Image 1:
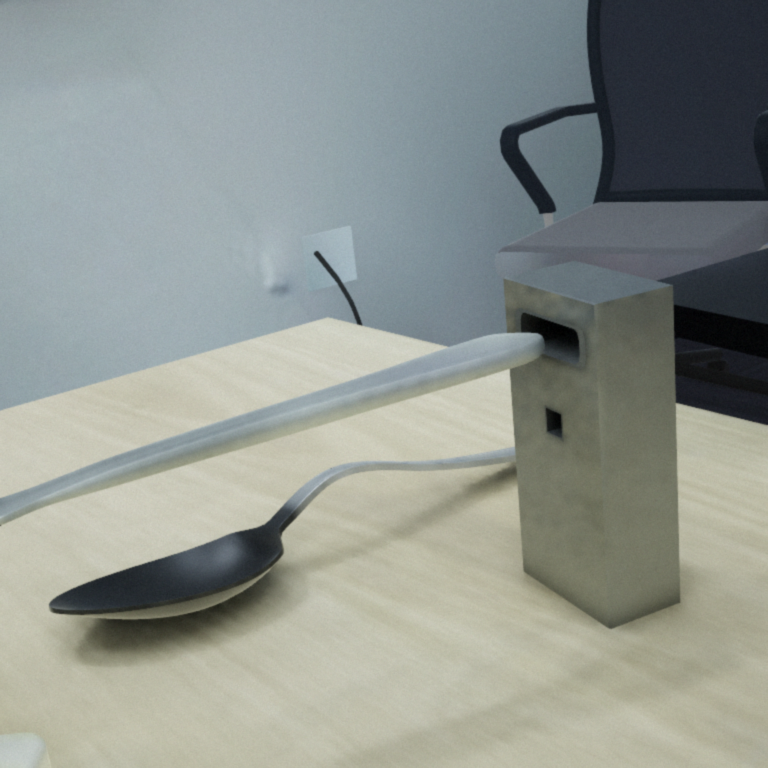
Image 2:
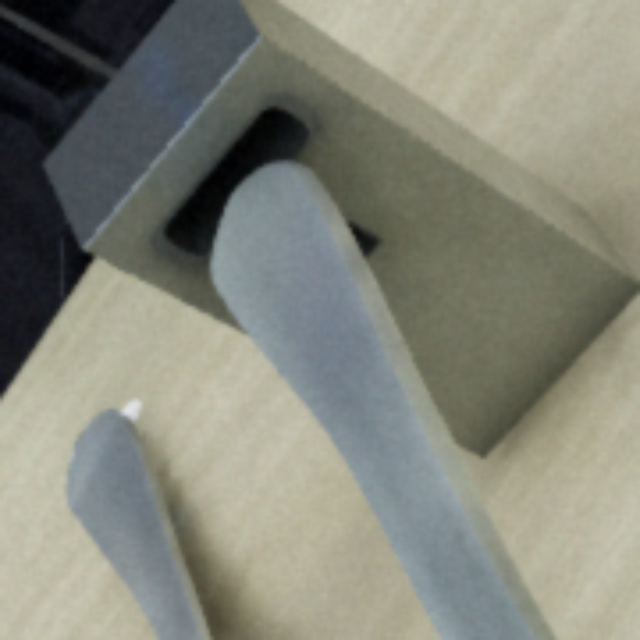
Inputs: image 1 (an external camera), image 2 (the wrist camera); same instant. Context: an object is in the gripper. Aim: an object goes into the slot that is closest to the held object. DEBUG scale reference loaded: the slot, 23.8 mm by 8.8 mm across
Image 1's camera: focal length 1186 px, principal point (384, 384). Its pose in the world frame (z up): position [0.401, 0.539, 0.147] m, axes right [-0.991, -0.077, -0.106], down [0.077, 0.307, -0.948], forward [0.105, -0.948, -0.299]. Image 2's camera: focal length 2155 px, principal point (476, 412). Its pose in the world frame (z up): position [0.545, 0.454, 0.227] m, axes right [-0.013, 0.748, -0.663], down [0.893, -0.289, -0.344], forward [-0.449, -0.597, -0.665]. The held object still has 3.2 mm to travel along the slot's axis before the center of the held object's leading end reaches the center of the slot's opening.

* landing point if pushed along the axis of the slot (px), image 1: (549, 336)
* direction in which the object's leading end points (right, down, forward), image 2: [-0.41, -0.63, 0.66]
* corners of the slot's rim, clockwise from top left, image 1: (519, 311), (578, 330), (580, 367), (522, 345)
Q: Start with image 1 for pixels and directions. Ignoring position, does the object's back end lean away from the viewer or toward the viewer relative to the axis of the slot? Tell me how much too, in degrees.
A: away, 1°
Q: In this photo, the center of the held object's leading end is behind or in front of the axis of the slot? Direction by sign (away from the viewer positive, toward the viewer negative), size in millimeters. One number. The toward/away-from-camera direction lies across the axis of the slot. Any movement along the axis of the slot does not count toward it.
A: -0.4
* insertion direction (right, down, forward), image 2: [-0.38, -0.61, 0.70]
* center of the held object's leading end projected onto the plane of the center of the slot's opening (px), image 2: (236, 180)
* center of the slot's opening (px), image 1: (549, 338)
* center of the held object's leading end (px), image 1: (538, 339)
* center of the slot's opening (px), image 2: (237, 183)
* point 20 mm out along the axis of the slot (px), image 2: (285, 268)
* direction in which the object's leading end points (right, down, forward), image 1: [0.88, -0.27, 0.38]
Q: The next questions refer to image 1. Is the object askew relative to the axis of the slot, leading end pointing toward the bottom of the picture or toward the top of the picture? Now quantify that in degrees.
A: up, 3°
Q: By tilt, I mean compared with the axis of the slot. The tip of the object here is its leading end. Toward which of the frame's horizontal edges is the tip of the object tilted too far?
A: Toward the top edge
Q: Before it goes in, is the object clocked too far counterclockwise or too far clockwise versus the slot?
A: counterclockwise
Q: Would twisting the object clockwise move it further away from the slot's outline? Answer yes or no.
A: No
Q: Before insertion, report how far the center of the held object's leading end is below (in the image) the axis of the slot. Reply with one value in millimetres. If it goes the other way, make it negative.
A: -0.4
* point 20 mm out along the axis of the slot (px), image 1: (476, 356)
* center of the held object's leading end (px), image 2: (243, 193)
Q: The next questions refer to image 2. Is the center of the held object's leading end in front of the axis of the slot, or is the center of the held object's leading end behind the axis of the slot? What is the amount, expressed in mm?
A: in front, 0.6 mm
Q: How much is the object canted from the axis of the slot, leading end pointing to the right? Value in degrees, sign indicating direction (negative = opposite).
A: -1
